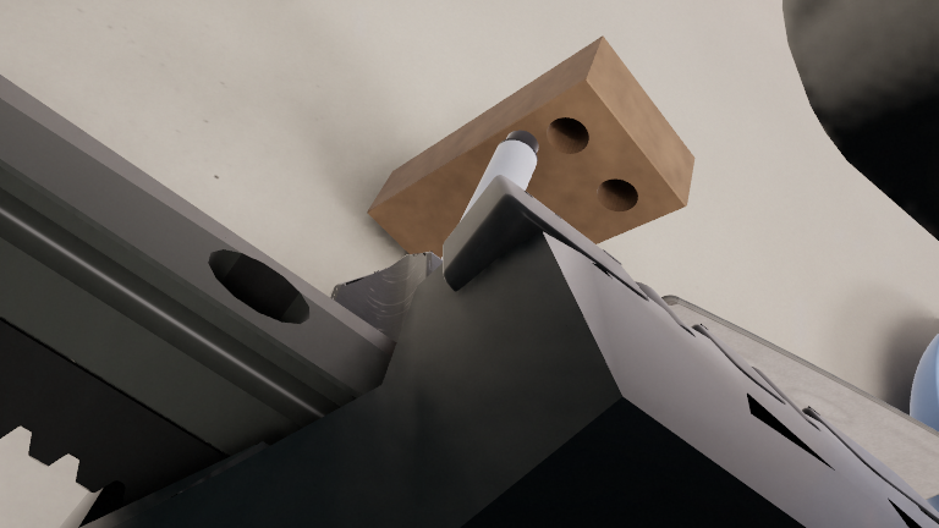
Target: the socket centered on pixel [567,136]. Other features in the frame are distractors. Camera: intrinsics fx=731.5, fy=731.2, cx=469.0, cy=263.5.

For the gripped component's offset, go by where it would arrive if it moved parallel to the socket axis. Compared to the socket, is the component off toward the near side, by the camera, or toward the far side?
Toward the near side, 4.9 mm.
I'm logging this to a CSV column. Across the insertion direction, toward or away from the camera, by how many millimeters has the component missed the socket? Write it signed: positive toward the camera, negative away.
4.9
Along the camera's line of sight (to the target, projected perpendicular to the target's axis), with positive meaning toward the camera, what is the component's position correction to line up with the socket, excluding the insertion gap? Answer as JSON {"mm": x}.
{"mm": -4.9}
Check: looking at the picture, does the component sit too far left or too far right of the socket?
Too far left
